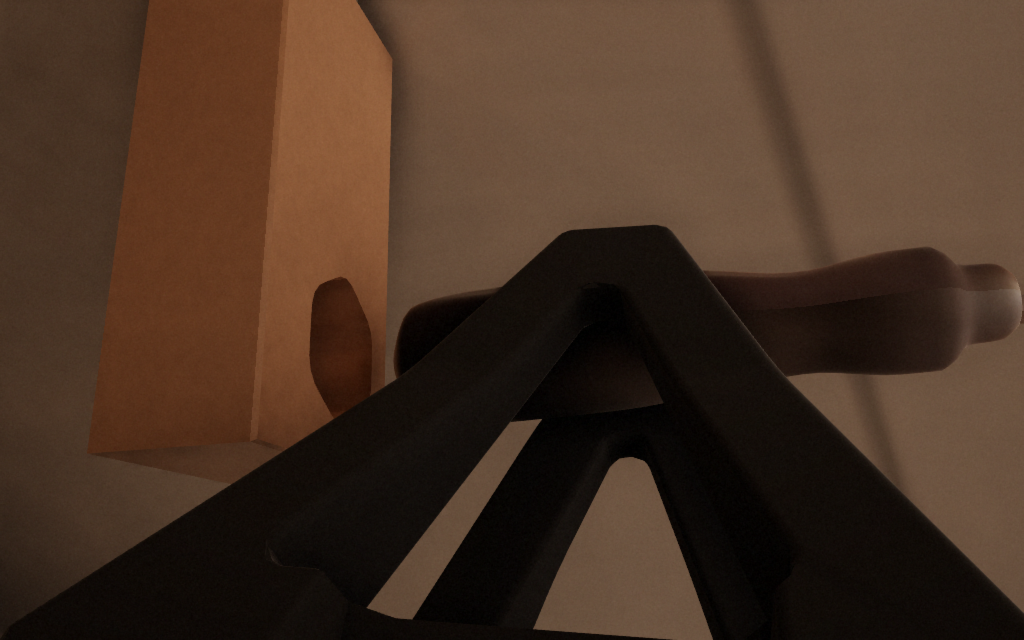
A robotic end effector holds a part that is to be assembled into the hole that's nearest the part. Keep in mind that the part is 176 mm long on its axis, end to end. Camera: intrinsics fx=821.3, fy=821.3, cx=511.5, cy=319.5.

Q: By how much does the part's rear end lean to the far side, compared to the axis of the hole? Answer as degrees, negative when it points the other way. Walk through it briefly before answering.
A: If it were straight, the part would be seen about 70° from end-on
It's seen about 70° from end-on
Its rear end leans 70 - 70 = 0°
Final answer: 0

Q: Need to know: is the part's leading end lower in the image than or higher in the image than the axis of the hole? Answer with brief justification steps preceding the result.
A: Leading end at (401, 366), hole at (343, 350)
Gap along the axis ≈ 6.7 mm
Pushed straight in, it lands at (356, 370)
Its miss has a component of 21.7 px toward the bottom of the picture
Scale that way ≈ 7.24 px/mm
Offset = 21.7 / 7.24 = 3.0 mm
Final answer: lower

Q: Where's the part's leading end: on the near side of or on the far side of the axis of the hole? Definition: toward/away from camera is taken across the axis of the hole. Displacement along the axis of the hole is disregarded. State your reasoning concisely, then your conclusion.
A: Leading end at (401, 366), hole at (343, 350)
Gap along the axis ≈ 6.7 mm
Pushed straight in, it lands at (356, 370)
Its miss has a component of 10.6 px to the far side
Scale that way ≈ 2.97 px/mm
Offset = 10.6 / 2.97 = 3.6 mm
Final answer: far side

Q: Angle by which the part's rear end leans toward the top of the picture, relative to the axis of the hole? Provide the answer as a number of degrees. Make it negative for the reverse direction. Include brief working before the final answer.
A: Leading end at (401, 366)
50 mm back along its center line: (775, 324)
If it were straight, that would be at (777, 332)
The difference has a component of 8.4 px toward the top of the picture
At about 7.95 px/mm, that's 8.4 / 7.95 = 1.1 mm
Its rear end leans asin(1.1 / 50) = 1° that way, so its leading end points toward the bottom of the picture
Final answer: 1

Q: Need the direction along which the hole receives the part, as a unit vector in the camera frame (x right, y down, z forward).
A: [-0.97, 0.10, 0.21]

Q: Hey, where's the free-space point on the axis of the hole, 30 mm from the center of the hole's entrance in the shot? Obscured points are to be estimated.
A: (560, 329)

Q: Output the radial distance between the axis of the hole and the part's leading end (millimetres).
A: 4.7 mm
